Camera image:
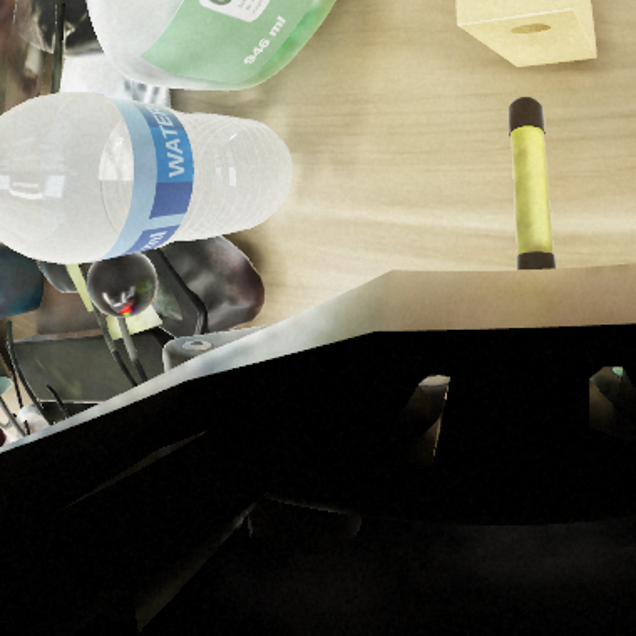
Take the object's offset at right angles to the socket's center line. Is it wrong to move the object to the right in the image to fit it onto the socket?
No
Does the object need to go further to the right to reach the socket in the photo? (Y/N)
Y
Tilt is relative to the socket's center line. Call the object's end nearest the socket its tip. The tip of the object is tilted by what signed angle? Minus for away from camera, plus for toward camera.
-24°
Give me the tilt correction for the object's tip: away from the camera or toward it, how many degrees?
Toward the camera, 24°
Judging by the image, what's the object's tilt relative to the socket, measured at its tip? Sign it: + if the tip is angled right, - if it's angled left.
2°
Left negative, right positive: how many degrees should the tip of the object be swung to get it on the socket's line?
-2°
